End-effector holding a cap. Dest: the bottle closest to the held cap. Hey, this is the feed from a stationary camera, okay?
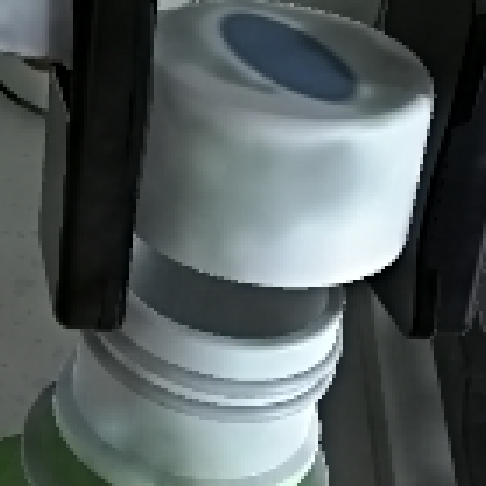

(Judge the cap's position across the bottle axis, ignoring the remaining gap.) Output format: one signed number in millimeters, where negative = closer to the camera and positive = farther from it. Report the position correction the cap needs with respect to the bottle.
-2

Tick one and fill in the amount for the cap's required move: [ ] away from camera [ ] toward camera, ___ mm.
Toward camera, 2 mm

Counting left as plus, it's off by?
-2 mm

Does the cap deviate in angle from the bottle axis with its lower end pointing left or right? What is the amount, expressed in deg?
Right, 3.7 degrees

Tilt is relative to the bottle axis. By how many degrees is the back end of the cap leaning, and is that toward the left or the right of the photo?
3.7°, toward the left.

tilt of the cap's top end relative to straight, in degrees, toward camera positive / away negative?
-2.6°

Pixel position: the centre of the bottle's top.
(223, 268)

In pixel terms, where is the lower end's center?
(260, 208)

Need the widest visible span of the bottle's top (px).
253 px

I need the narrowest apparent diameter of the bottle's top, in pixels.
140 px

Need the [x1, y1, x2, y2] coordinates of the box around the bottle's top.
[96, 199, 344, 347]

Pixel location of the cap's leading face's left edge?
(115, 181)

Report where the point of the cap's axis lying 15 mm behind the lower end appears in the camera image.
(283, 74)

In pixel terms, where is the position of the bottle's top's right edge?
(347, 299)

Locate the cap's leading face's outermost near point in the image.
(242, 283)

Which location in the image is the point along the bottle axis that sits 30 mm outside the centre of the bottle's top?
(286, 6)

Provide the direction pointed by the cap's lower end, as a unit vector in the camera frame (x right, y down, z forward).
[-0.15, 0.89, 0.44]

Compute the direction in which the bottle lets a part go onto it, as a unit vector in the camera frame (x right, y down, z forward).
[-0.21, 0.85, 0.48]

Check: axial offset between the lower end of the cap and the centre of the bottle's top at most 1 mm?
No

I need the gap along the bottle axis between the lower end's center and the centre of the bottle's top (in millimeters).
7 mm

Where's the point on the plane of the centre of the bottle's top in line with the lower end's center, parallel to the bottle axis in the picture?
(247, 262)
